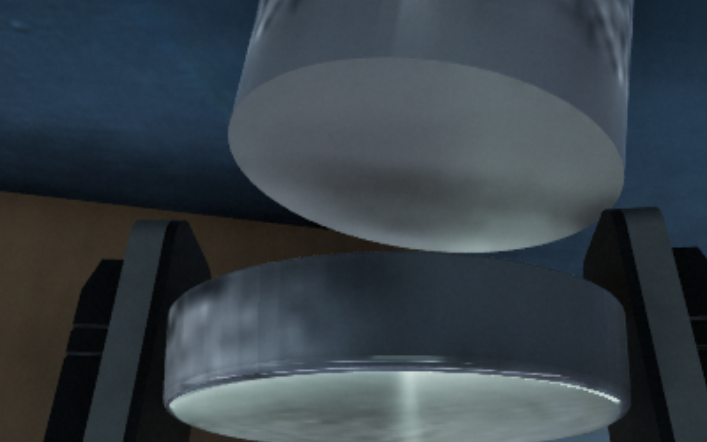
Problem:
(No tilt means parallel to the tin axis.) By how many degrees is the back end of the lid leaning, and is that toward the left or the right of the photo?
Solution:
9°, toward the right.

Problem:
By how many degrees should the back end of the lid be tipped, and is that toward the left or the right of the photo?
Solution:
9°, toward the left.
